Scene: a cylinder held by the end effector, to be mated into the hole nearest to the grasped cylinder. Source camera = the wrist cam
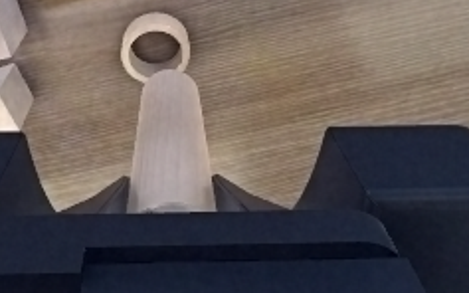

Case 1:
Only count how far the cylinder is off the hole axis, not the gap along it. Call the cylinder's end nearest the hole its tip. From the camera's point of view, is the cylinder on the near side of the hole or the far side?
The far side.
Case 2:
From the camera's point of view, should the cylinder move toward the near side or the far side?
Toward the near side.
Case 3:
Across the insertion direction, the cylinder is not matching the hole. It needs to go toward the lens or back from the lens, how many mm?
Toward the lens, 4.3 mm.
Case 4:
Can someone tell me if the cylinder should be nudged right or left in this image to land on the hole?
It should be nudged left.
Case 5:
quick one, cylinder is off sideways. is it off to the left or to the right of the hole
to the right
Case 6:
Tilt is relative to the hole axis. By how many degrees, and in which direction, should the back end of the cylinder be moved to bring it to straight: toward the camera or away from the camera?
10°, away from the camera
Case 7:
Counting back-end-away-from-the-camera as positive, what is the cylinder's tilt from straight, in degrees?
-10 degrees
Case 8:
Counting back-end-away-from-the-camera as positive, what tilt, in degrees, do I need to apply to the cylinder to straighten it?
10 degrees
